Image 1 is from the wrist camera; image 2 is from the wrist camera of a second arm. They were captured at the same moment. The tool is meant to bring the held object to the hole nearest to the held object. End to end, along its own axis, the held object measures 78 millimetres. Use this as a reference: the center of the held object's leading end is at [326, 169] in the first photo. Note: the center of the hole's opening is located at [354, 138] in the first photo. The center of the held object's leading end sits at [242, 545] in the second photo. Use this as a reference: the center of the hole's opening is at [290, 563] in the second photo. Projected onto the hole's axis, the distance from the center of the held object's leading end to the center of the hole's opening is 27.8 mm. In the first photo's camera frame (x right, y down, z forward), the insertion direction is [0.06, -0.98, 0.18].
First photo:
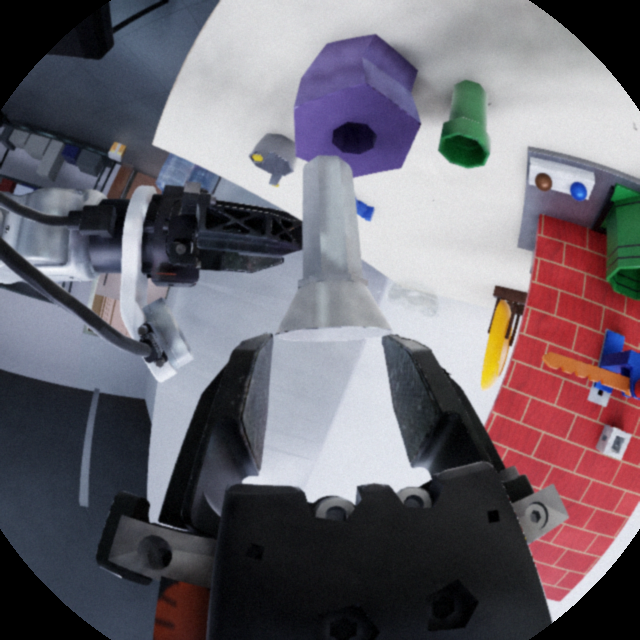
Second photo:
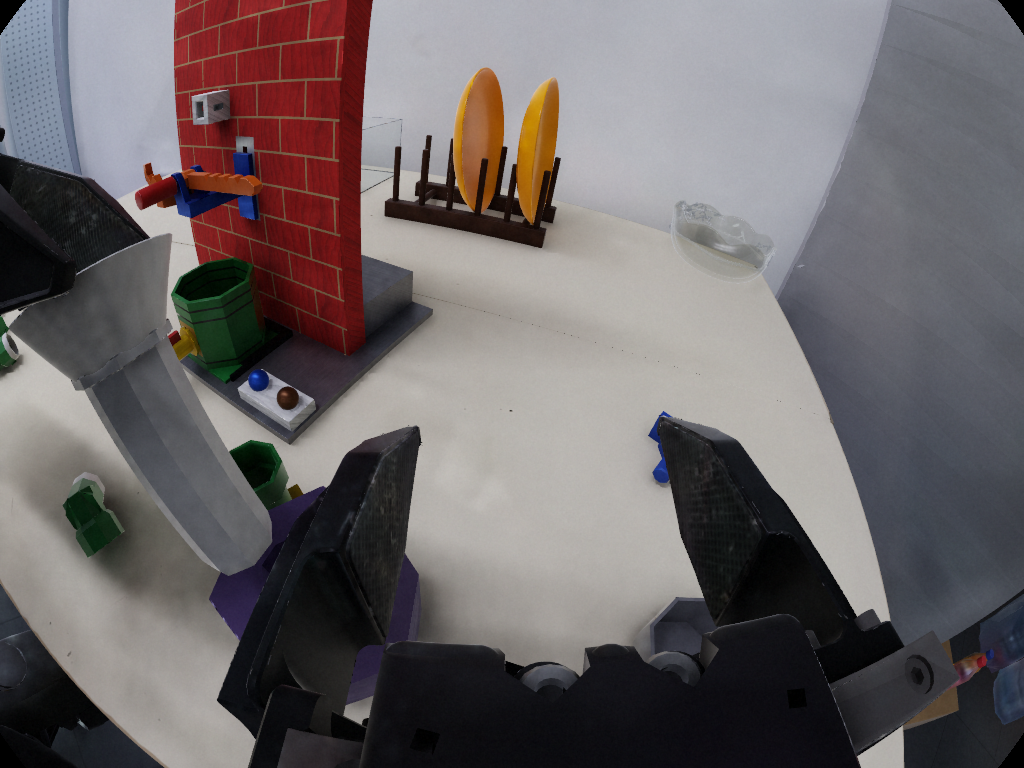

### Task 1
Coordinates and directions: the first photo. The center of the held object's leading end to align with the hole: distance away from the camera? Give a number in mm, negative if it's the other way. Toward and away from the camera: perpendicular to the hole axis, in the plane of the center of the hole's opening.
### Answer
+2.5
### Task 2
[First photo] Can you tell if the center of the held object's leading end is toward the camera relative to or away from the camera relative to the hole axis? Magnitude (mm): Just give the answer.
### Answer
2.5 mm toward
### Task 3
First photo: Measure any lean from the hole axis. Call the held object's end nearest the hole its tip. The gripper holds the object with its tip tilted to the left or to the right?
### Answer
The tip is tilted to the left.
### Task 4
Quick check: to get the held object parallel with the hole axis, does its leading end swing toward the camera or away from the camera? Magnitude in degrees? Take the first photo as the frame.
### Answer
0.9° away
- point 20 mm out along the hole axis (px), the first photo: [354, 163]
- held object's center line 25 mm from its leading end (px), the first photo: [328, 211]
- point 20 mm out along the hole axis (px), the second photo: [258, 527]
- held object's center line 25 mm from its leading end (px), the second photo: [191, 476]
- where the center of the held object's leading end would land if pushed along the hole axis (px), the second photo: [292, 596]
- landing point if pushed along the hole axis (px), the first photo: [328, 134]
